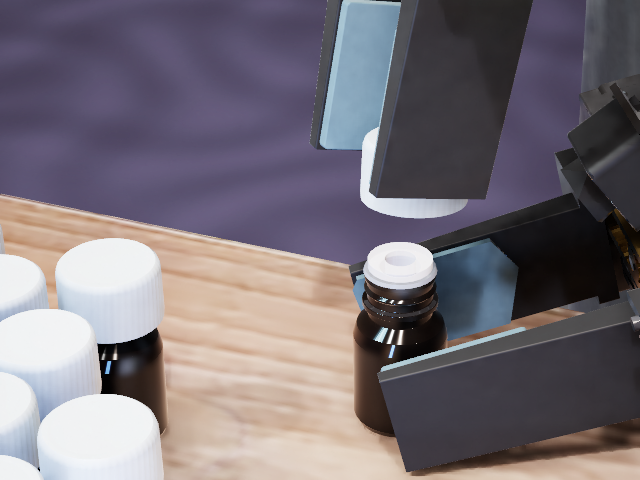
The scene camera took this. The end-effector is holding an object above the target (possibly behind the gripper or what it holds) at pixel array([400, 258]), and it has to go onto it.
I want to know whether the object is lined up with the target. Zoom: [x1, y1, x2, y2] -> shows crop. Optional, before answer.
[310, 110, 510, 310]
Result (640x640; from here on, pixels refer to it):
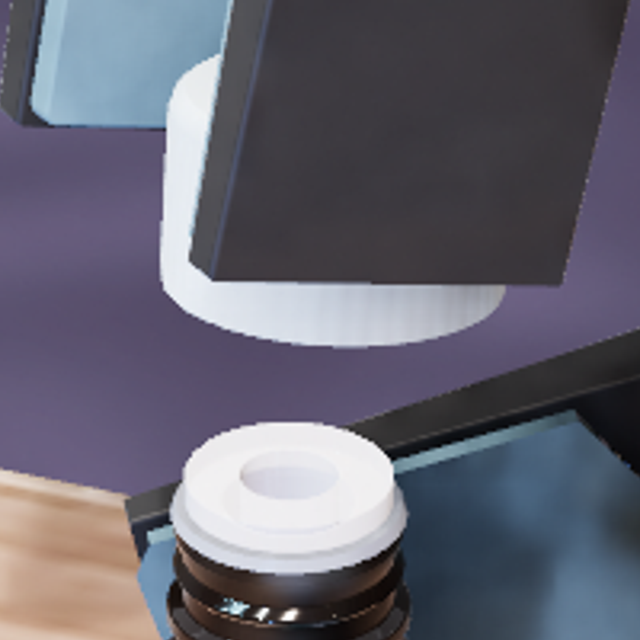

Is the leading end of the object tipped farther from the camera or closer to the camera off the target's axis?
closer

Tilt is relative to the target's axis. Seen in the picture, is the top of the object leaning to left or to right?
right

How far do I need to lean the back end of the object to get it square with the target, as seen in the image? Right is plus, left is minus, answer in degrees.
-2°
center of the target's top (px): (289, 473)
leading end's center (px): (333, 281)
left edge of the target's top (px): (182, 473)
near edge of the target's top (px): (288, 528)
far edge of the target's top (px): (289, 420)
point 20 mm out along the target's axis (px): (289, 255)
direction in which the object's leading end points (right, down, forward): [-0.02, 0.92, 0.39]
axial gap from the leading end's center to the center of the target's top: 18 mm
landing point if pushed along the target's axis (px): (331, 475)
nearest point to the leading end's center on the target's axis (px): (289, 280)
